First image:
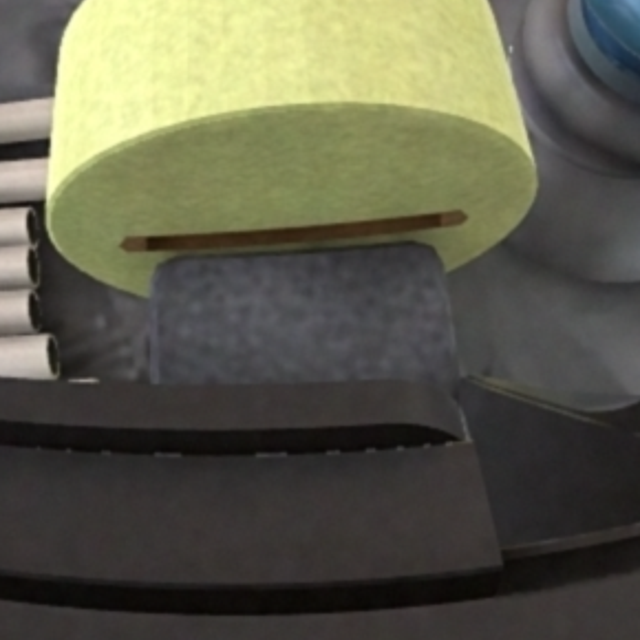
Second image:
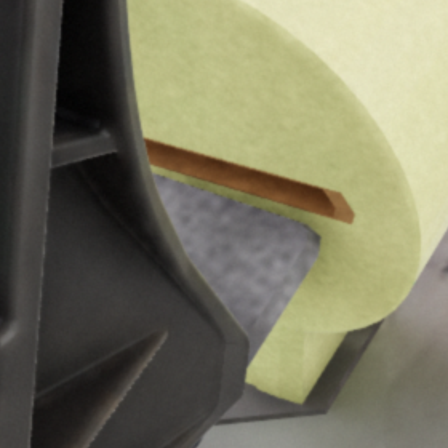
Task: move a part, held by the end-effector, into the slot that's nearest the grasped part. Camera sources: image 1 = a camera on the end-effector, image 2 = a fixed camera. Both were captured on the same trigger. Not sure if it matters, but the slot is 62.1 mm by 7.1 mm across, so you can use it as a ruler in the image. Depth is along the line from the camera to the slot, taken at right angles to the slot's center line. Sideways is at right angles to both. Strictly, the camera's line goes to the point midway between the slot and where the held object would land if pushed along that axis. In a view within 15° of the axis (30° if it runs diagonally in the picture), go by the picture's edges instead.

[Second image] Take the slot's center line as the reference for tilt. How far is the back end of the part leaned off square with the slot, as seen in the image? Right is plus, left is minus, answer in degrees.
3°
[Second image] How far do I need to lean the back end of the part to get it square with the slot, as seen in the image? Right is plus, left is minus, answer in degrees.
-3°
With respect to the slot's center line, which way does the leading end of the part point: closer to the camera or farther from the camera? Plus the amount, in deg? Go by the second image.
closer, 5°
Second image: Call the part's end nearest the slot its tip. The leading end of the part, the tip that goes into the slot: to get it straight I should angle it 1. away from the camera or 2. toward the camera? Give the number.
1
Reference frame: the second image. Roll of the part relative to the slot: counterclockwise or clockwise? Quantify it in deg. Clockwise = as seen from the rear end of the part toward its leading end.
clockwise, 1°
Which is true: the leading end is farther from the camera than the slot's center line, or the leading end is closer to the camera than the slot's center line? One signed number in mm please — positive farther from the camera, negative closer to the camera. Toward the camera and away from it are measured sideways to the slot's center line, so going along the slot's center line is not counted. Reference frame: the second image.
5
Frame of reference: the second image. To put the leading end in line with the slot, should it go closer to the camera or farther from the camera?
closer
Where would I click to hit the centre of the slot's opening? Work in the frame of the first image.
(294, 234)
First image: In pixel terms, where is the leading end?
(295, 249)
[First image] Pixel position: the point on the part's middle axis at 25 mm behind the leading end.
(305, 368)
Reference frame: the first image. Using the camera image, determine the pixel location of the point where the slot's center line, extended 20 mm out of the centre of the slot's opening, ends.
(303, 329)
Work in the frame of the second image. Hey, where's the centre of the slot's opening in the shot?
(204, 167)
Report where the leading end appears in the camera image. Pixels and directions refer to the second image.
(209, 191)
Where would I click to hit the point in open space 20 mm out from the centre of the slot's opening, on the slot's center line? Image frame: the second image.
(148, 232)
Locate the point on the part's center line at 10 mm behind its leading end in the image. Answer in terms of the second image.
(183, 225)
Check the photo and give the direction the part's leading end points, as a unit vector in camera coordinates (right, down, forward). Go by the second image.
[0.51, -0.66, 0.56]
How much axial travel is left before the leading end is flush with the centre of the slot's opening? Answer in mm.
1 mm
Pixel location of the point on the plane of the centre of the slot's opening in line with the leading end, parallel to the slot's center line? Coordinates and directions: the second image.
(210, 189)
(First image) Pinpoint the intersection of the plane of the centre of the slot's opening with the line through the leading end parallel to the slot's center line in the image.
(295, 246)
